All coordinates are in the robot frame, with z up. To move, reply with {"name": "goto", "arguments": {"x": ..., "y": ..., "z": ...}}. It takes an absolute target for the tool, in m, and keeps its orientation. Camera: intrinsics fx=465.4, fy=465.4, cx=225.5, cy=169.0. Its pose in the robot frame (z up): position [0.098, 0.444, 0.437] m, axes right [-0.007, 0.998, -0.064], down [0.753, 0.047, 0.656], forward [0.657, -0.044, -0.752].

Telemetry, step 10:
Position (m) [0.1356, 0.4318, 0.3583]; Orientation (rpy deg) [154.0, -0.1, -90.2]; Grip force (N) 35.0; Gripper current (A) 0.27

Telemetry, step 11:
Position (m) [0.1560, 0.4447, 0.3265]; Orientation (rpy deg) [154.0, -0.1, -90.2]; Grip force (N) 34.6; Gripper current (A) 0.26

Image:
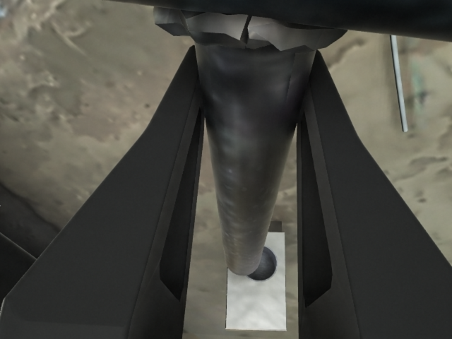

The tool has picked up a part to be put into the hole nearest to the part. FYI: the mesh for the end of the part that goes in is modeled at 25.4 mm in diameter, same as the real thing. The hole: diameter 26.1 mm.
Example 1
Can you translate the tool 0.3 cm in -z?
{"name": "goto", "arguments": {"x": 0.1560, "y": 0.4447, "z": 0.3235}}
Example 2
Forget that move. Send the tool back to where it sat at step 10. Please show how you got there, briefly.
Now at [0.1560, 0.4447, 0.3265]
Move by [-0.0204, -0.0129, 0.0318]
x: 0.1560 - 0.0204 = 0.1356
y: 0.4447 - 0.0129 = 0.4318
z: 0.3265 + 0.0318 = 0.3583
Answer: {"name": "goto", "arguments": {"x": 0.1356, "y": 0.4318, "z": 0.3583}}
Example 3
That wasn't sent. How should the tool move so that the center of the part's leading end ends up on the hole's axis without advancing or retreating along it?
{"name": "goto", "arguments": {"x": 0.1561, "y": 0.4571, "z": 0.3267}}
